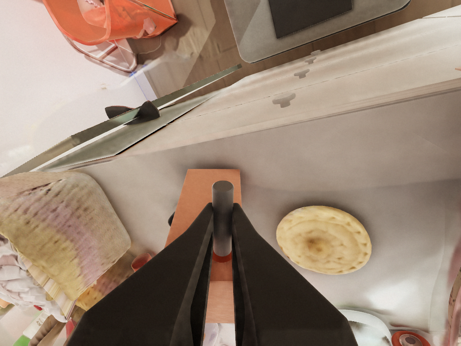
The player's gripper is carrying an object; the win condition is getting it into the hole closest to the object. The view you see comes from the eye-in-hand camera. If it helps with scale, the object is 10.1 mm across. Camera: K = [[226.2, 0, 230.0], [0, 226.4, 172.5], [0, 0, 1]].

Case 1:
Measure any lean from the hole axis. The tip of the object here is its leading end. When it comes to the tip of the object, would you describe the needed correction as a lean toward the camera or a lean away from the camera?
Away
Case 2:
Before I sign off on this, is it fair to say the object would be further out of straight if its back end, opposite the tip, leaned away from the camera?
Yes
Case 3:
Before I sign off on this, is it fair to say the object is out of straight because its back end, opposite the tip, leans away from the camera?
Yes
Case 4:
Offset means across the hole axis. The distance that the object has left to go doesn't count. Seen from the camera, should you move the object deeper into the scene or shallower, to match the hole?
Deeper
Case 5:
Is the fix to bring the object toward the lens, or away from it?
Away from the lens, 2.4 mm.
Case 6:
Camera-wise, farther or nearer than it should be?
Nearer
